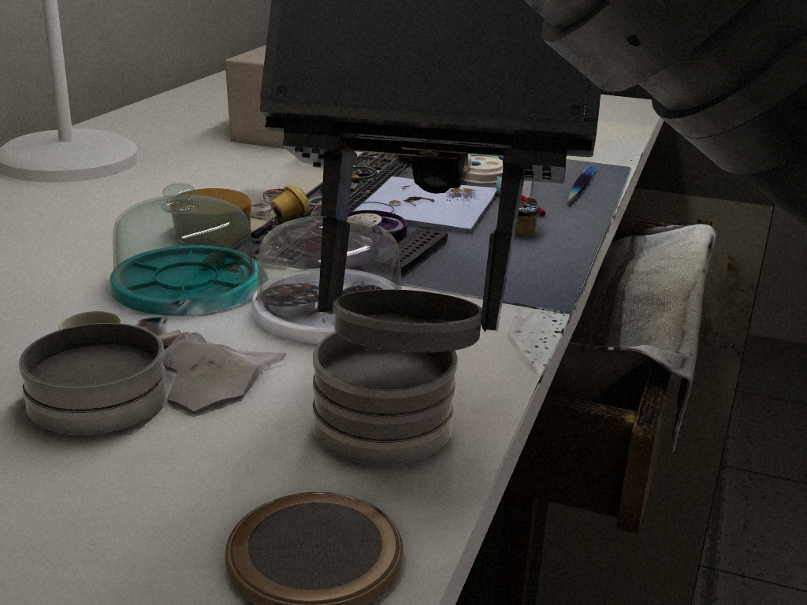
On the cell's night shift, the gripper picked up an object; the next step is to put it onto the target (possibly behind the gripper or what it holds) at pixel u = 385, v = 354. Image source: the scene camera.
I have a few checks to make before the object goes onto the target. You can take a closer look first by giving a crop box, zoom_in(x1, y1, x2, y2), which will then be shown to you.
zoom_in(260, 200, 570, 510)
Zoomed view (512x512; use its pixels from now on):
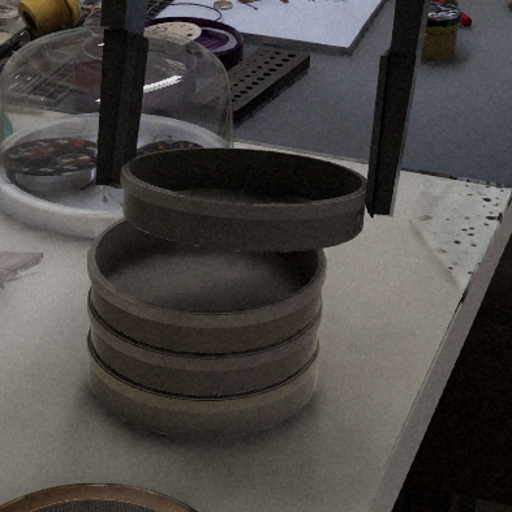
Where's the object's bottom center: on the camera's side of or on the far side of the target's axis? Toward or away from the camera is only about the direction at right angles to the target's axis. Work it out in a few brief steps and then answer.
Bottom at (242, 219), target at (207, 254)
Gap along the axis ≈ 16.5 mm
Pushed straight on, it lands at (240, 272)
Its miss has a component of 16.3 px towards the camera
Scale that way ≈ 1.68 px/mm
Offset = 16.3 / 1.68 = 9.7 mm
=> camera's side
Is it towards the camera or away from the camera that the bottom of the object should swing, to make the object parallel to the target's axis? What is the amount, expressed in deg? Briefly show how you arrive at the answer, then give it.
If it were straight, the object would be seen about 63° from end-on
It's seen about 76° from end-on
Its upper end leans 76 - 63 = 13° away from the camera, so its bottom points towards the camera
=> away, 13 degrees
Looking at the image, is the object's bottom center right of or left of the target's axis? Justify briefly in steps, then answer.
Bottom at (242, 219), target at (207, 254)
Gap along the axis ≈ 16.5 mm
Pushed straight on, it lands at (240, 272)
Its miss has a component of 34.0 px right
Scale that way ≈ 3.52 px/mm
Offset = 34.0 / 3.52 = 9.7 mm
=> right
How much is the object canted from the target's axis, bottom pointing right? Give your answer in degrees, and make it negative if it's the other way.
-2
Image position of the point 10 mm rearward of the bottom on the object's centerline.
(245, 184)
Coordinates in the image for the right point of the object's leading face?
(362, 227)
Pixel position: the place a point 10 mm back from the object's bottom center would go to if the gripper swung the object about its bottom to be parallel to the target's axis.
(244, 187)
